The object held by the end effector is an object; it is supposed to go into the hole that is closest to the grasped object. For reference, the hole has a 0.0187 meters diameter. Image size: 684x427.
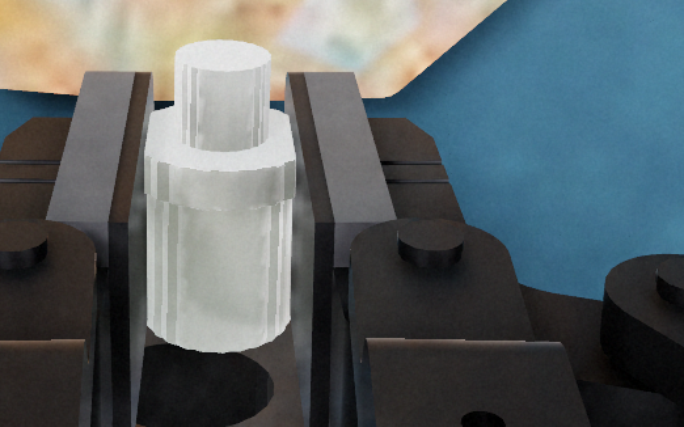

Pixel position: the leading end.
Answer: [216, 319]
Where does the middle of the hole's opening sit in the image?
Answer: [184, 384]
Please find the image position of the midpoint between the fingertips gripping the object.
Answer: [220, 187]
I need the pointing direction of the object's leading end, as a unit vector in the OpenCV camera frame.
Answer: [-0.03, 0.95, 0.30]
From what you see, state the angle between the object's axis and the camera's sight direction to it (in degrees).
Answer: 61.4
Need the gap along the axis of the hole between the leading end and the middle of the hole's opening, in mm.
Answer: 10
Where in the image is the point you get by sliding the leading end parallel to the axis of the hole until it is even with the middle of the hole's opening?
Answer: [213, 410]
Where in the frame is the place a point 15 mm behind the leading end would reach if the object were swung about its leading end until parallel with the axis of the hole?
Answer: [221, 178]
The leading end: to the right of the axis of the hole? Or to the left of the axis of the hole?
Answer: right
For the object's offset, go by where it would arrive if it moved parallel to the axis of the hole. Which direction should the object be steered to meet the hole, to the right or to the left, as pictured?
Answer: It should be steered to the left.
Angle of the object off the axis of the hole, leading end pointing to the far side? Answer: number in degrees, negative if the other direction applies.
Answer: +2.4
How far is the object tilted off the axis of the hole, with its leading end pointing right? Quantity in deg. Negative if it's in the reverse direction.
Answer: +0.5
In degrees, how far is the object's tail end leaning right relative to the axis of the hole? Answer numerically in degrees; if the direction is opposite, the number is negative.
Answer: -0.5
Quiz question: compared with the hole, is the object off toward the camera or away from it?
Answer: Toward it
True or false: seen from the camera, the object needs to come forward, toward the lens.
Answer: False
